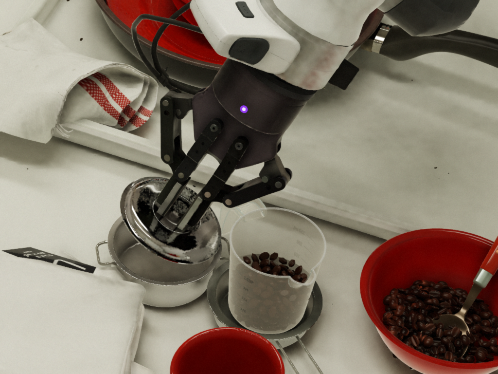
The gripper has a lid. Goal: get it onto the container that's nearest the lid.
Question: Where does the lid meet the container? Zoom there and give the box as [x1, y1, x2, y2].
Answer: [30, 100, 280, 350]
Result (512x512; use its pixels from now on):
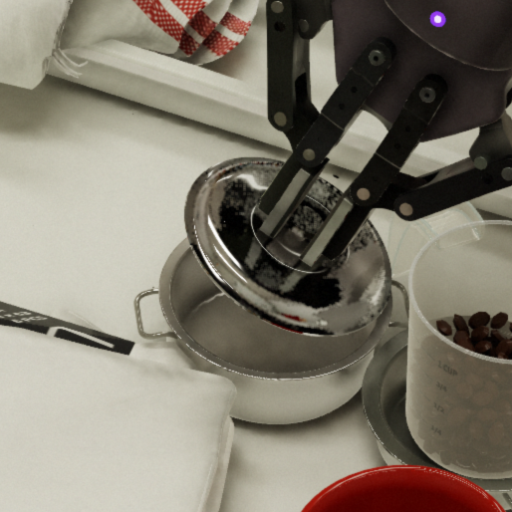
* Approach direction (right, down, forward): [-0.12, 0.72, 0.68]
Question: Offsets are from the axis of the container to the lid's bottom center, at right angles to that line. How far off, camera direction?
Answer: 9 mm too far from the camera.
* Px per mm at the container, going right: 2.3
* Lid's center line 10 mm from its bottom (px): (298, 231)
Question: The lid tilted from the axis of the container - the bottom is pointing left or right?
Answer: Left
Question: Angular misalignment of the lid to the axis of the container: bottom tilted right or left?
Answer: Left
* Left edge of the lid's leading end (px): (184, 205)
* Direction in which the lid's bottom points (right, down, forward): [-0.45, 0.64, 0.63]
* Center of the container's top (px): (276, 294)
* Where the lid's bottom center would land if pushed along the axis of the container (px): (284, 280)
